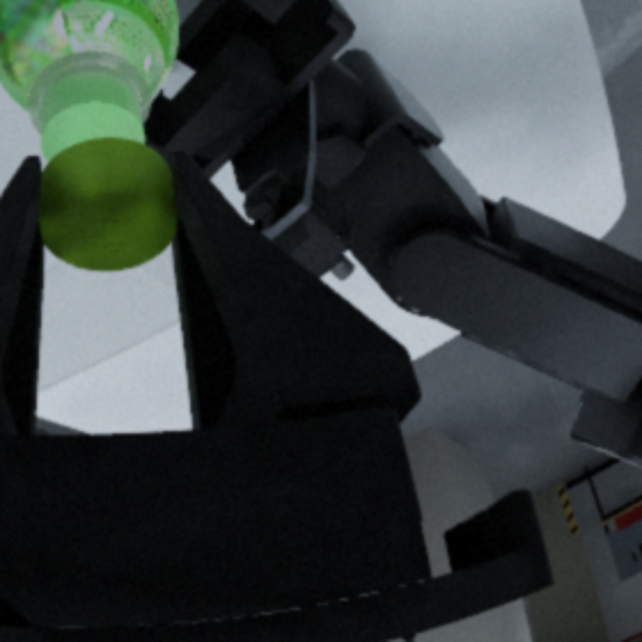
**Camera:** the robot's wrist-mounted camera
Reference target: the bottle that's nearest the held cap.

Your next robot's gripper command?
Move the held cap 2 mm left. Then guide it straight on.
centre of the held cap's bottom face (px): [106, 187]
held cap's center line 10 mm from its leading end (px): [108, 220]
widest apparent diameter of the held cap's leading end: 133 px
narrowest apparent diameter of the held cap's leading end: 91 px
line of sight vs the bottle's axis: 42°
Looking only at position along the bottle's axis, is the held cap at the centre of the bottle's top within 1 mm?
no
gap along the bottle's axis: 15 mm
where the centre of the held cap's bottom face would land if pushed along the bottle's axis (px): [101, 142]
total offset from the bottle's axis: 2 mm
